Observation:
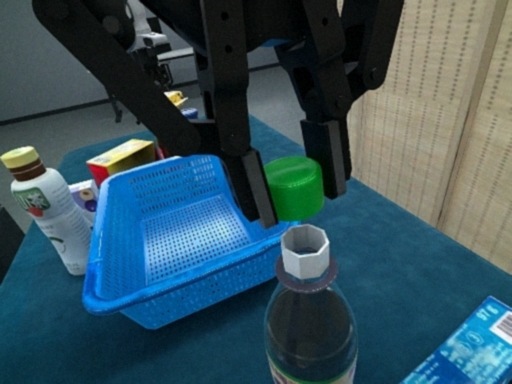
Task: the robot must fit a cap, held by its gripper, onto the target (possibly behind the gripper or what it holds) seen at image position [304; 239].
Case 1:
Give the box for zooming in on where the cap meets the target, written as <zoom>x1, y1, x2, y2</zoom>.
<zoom>230, 140, 370, 280</zoom>
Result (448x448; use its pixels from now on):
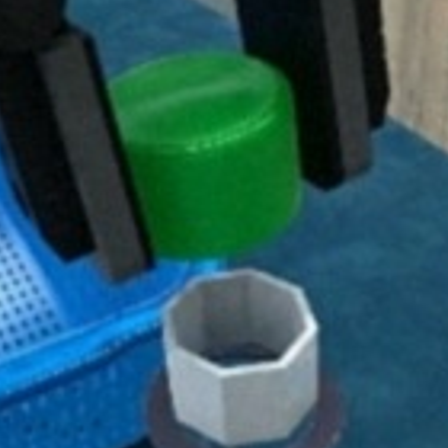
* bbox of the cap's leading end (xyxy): [109, 145, 301, 261]
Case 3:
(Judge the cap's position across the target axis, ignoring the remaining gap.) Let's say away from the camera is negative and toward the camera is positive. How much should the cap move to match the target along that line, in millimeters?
+9.1 mm
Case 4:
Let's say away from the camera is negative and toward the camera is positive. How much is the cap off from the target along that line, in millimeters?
-9.1 mm
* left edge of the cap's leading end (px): [109, 209]
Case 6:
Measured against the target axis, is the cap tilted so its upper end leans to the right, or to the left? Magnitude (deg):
4° left
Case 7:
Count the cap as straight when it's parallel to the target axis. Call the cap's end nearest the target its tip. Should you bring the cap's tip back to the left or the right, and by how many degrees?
The left, 4°
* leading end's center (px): [203, 198]
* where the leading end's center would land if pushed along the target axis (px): [209, 282]
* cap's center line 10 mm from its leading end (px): [194, 146]
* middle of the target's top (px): [236, 318]
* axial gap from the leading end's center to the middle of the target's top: 17.5 mm
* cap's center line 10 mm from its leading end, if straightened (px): [199, 145]
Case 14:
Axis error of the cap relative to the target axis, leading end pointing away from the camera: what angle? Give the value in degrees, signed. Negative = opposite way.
+1
